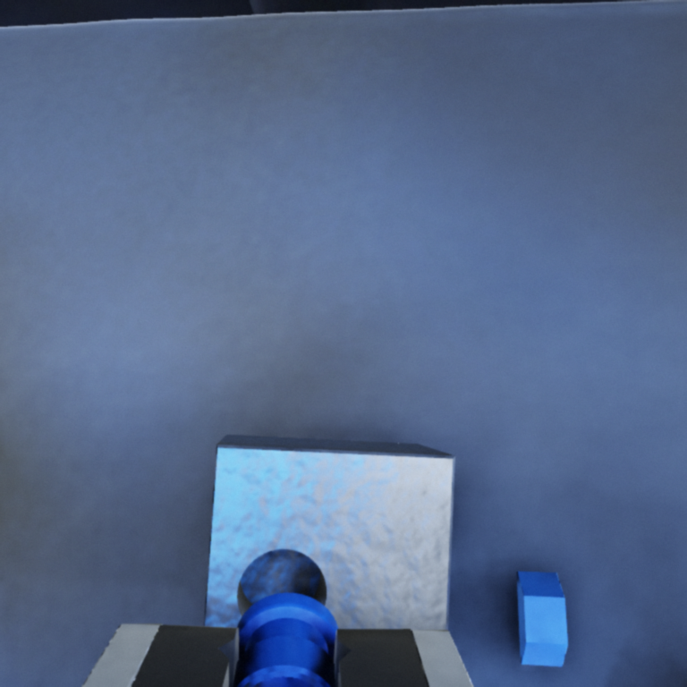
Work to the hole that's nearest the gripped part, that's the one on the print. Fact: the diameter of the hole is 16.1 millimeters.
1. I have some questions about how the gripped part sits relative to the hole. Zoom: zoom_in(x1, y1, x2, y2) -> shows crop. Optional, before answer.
zoom_in(150, 457, 380, 687)
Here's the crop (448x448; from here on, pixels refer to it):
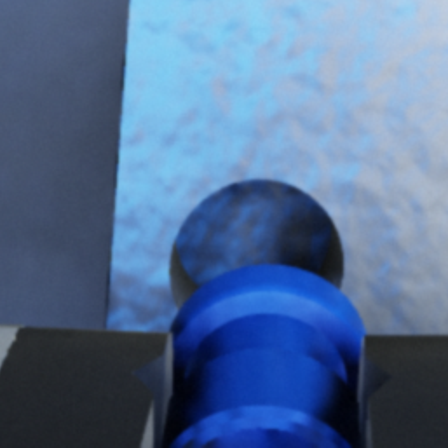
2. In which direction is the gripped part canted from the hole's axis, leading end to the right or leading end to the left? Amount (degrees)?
right, 5°
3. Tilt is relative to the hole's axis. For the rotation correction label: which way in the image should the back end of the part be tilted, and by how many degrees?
Right, 5°
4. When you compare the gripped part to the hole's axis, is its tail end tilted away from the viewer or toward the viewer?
away
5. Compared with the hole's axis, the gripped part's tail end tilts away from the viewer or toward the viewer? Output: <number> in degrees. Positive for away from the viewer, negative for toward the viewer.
15
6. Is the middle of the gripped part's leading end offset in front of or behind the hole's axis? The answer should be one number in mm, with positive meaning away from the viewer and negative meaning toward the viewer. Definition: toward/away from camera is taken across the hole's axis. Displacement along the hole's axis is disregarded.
-2
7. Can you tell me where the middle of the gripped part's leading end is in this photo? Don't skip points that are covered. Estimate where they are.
(267, 351)
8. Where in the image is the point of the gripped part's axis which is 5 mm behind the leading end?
(264, 396)
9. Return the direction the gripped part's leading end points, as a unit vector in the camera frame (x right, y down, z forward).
[-0.04, -0.18, 0.98]
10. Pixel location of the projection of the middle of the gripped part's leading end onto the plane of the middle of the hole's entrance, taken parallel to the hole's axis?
(258, 249)
